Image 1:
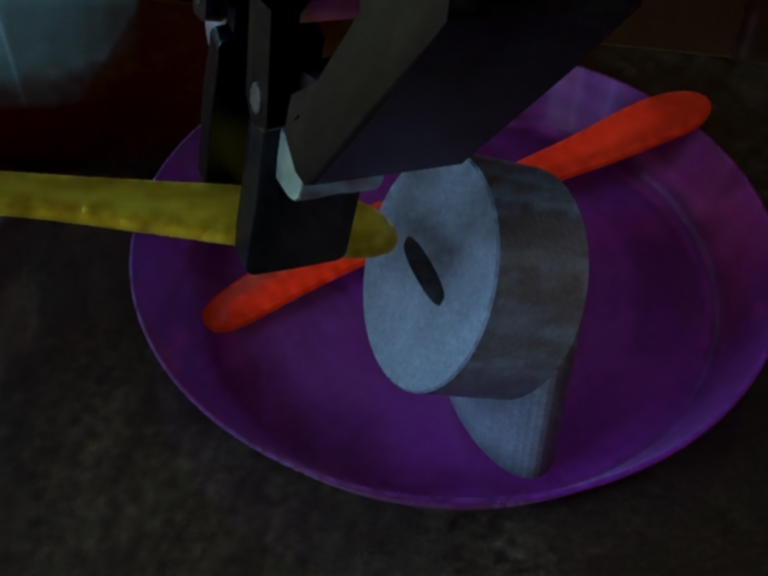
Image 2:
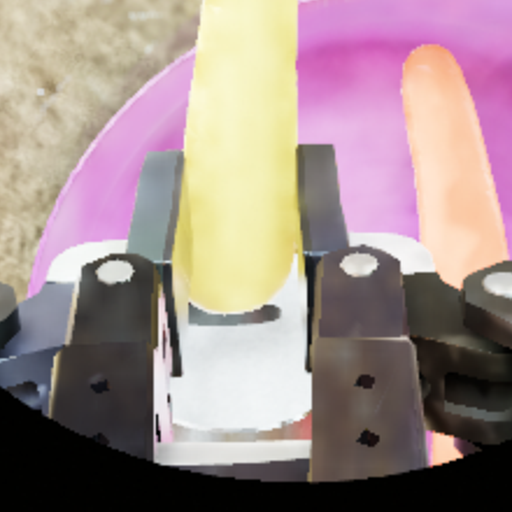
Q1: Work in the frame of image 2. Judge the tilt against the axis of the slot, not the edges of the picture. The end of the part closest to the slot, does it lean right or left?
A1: It leans right.

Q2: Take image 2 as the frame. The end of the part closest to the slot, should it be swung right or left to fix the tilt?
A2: It should be swung left.

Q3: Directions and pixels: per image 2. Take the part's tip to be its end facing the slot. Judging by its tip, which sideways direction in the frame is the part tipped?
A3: Right

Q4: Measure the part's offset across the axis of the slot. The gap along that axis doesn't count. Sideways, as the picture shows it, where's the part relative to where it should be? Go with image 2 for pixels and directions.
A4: Too far right

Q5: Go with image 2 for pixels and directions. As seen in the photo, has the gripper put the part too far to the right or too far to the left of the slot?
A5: It has put it too far to the right.

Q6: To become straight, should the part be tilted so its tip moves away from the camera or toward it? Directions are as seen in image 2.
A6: It should be tilted so its tip moves away from the camera.

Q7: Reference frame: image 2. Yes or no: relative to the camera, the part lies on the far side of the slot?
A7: No

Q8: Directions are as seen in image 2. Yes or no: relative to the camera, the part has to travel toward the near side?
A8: No

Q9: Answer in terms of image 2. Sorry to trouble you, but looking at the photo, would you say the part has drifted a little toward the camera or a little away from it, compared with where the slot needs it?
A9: toward
